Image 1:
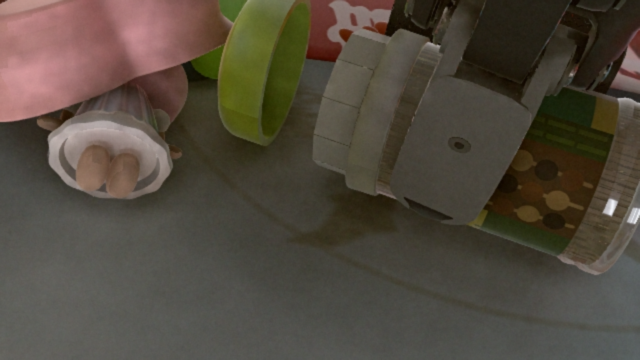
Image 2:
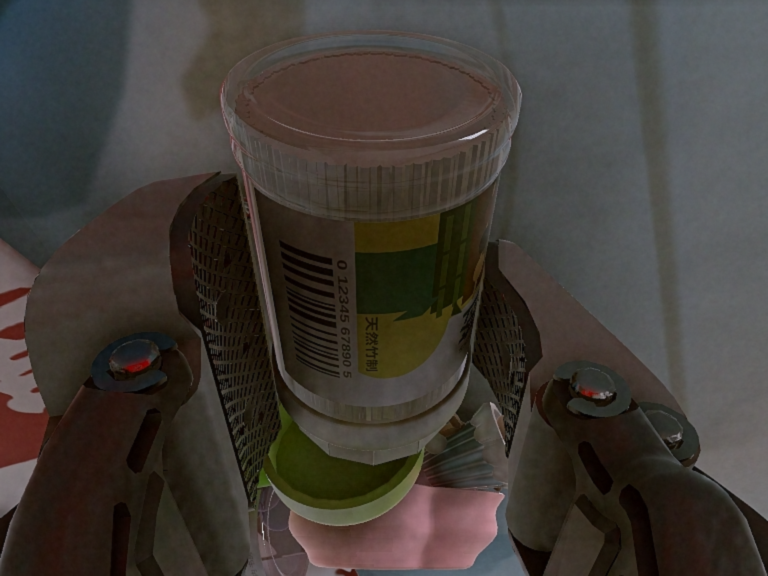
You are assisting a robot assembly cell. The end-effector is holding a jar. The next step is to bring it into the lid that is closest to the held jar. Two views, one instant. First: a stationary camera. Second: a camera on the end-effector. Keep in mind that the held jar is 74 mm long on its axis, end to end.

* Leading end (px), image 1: (339, 98)
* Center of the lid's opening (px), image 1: (286, 71)
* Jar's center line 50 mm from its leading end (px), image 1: (528, 159)
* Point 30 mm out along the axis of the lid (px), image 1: (389, 101)
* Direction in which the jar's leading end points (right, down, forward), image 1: [-0.92, -0.33, 0.20]
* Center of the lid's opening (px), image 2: (341, 428)
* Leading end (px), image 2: (371, 392)
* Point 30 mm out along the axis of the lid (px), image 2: (325, 352)
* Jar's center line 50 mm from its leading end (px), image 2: (371, 216)
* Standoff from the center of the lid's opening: 17.8 mm
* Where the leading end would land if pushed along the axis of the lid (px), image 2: (377, 434)
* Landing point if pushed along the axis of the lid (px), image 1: (276, 79)

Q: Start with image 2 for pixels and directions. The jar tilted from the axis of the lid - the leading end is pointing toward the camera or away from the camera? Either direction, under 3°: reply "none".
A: none

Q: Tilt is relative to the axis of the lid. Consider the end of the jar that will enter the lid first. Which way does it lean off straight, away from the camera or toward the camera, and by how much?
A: Away from the camera, 2°

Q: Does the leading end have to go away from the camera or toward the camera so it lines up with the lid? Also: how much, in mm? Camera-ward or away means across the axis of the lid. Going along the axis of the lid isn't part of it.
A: Away, 3.8 mm

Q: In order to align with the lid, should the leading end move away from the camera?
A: Yes

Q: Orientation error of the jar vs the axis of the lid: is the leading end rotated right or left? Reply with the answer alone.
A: Left

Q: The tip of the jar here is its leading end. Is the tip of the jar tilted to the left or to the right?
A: The tip is tilted to the left.
